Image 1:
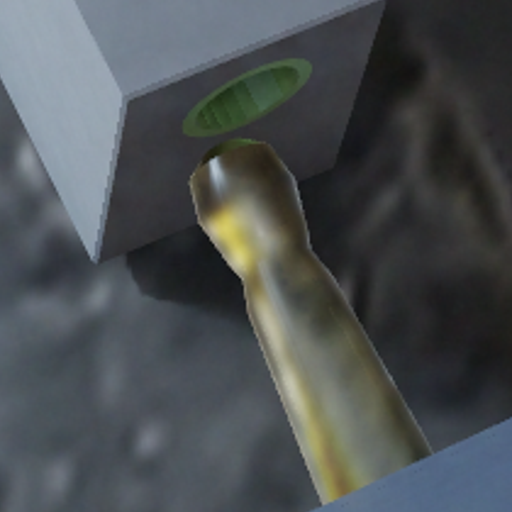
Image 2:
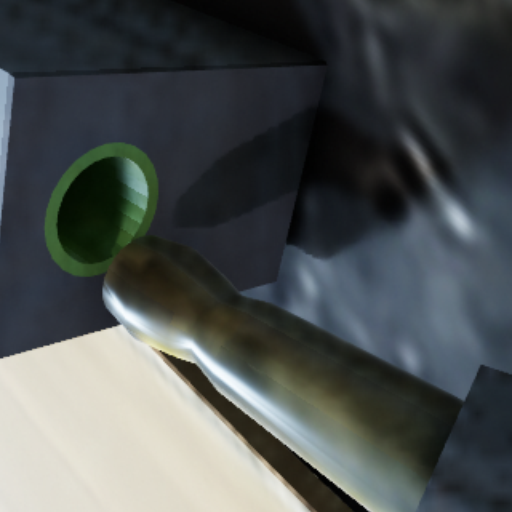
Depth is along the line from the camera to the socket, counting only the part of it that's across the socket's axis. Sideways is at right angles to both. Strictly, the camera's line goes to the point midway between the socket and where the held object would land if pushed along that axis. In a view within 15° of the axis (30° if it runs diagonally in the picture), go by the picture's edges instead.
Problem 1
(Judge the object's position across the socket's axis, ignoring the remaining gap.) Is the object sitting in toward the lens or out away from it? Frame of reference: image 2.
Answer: out
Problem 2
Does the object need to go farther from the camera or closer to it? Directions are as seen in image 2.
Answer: Closer to the camera, by 3 mm.
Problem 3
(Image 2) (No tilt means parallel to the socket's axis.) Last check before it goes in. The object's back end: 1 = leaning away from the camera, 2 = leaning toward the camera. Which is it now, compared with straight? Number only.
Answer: 1
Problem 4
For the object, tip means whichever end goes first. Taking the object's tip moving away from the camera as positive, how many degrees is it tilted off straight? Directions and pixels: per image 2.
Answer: -4°
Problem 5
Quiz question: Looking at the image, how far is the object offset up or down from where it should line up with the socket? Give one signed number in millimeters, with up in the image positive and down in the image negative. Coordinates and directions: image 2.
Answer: -4 mm
